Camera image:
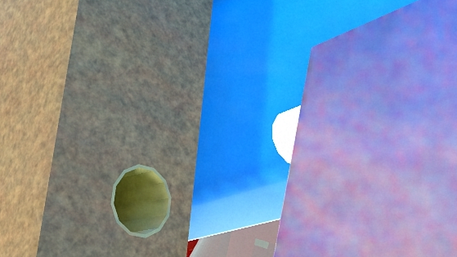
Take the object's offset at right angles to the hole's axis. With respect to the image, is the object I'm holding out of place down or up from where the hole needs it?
up
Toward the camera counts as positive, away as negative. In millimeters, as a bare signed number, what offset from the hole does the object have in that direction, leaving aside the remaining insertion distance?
-4
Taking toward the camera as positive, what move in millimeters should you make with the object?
4 mm
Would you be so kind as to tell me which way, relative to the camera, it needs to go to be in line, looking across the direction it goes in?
Toward the camera
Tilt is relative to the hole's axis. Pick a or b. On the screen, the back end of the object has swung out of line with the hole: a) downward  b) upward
b
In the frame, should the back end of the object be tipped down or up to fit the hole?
down
